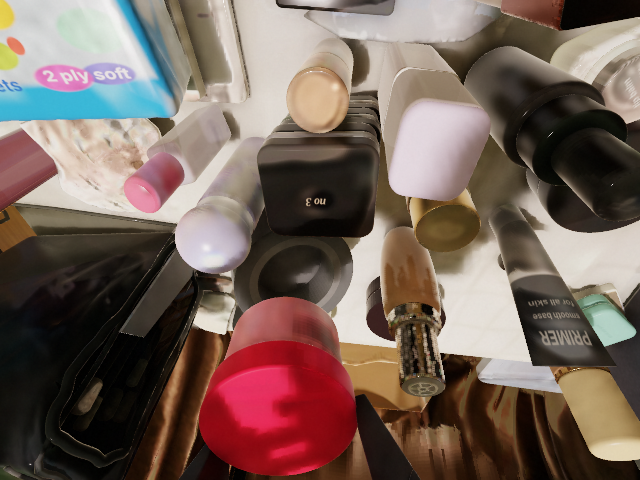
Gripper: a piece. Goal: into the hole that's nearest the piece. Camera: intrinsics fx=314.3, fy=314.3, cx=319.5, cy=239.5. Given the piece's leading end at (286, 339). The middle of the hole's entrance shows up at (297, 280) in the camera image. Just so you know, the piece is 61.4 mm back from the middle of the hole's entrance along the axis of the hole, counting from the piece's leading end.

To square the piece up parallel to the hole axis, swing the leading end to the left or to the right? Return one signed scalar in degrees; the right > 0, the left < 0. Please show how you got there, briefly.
Leading end at (286, 339)
30 mm back along its center line: (282, 393)
If it were straight, that would be at (305, 392)
The difference has a component of 20.8 px to the left
At about 2.67 px/mm, that's 20.8 / 2.67 = 7.8 mm
Its tail end leans asin(7.8 / 30) = 15° that way, so its leading end points to the right
Final answer: -15

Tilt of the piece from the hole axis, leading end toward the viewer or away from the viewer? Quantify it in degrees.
9 degrees away

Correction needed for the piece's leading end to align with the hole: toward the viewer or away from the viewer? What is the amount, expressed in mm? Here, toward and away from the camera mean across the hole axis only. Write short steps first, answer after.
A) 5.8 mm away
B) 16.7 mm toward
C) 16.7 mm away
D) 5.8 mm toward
Leading end at (286, 339), hole at (297, 280)
Gap along the axis ≈ 61.4 mm
Pushed straight in, it lands at (262, 273)
Its miss has a component of 21.0 px toward the viewer
Scale that way ≈ 1.26 px/mm
Offset = 21.0 / 1.26 = 16.7 mm
Final answer: C

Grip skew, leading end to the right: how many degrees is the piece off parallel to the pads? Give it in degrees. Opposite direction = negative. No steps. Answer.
0
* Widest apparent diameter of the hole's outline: 80 px
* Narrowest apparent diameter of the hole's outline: 64 px
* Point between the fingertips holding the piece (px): (292, 419)
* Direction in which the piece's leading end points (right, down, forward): [-0.05, -0.39, 0.92]
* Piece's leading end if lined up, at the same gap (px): (330, 344)
